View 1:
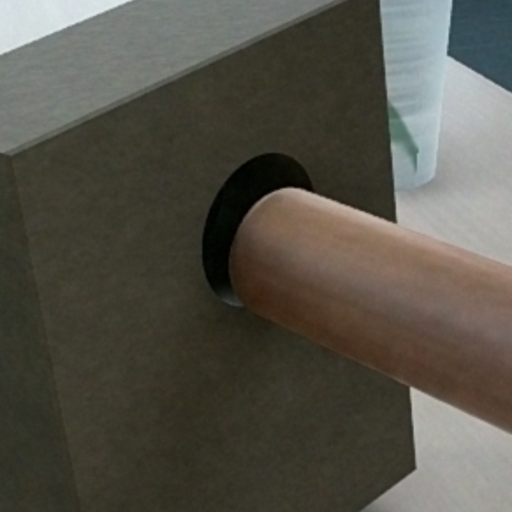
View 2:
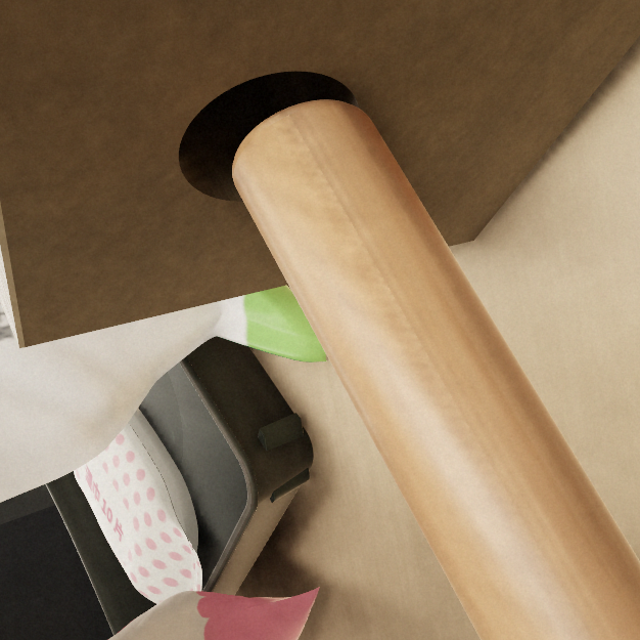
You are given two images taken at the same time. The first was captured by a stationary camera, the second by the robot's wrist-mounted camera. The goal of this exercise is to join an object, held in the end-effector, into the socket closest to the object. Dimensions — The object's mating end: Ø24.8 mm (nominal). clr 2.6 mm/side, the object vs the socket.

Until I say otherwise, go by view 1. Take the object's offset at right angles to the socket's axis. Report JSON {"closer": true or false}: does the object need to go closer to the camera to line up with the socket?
{"closer": true}
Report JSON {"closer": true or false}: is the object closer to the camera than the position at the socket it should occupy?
{"closer": false}
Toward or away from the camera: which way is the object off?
Away from the camera
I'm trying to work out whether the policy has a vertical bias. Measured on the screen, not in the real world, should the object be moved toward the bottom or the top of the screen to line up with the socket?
Top
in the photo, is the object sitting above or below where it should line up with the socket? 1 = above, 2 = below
2
